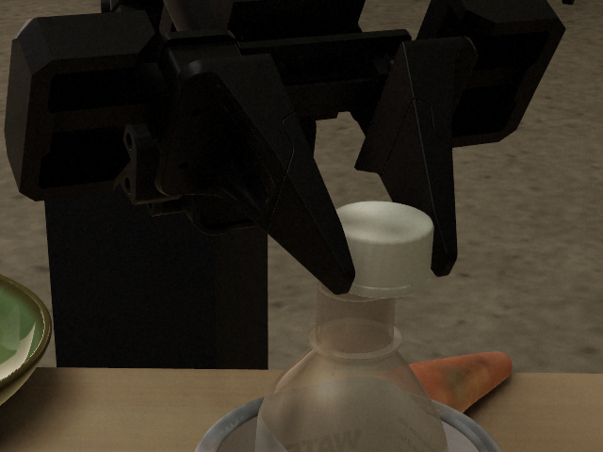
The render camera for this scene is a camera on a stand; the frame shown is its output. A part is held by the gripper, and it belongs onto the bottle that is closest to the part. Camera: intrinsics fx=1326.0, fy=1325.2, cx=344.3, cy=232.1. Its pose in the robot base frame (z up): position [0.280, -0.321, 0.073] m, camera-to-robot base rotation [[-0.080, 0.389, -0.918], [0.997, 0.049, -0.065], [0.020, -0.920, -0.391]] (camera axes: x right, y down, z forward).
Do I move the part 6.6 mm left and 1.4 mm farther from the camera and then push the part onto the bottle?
Yes. It's already straight, so go ahead.

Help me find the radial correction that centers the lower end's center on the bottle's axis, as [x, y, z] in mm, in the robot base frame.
[-1.1, -6.7, 0.0]

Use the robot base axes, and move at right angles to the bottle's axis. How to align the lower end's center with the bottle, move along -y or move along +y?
-y

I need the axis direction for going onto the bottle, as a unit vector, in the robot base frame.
[0.00, 0.00, -1.00]
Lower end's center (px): (377, 275)
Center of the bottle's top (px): (356, 284)
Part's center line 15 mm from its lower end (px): (380, 231)
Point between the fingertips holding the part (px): (394, 276)
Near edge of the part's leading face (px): (377, 298)
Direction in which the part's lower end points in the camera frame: [-0.05, 0.92, 0.40]
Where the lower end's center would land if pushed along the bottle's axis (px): (377, 287)
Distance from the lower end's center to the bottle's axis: 6.8 mm
